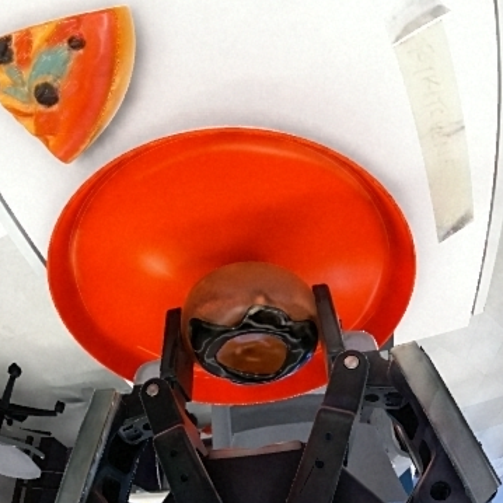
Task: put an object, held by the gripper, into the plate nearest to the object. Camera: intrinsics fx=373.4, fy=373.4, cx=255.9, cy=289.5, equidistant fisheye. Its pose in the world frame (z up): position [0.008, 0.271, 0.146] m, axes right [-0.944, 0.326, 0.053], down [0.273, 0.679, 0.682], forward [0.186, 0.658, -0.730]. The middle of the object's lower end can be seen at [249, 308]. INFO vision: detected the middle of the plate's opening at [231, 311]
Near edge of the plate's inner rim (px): [223, 128]
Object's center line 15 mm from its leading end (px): [251, 334]
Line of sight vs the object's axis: 46.9 deg
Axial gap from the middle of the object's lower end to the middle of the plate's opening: 7.9 mm
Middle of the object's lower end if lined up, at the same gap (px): [231, 323]

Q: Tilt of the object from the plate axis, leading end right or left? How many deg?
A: 0.5 deg left

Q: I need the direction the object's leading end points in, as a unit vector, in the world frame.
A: [0.00, -0.02, -1.00]

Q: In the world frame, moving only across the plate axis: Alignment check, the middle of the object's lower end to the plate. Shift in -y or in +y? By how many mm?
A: 6.2 mm +y

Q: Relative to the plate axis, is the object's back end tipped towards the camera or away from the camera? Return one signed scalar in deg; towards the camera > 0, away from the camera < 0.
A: -0.9

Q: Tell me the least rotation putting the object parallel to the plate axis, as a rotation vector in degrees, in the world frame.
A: [1, 0, 0]

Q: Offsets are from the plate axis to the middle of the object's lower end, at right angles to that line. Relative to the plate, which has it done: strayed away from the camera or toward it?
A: toward

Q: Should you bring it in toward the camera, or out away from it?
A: Out away from it
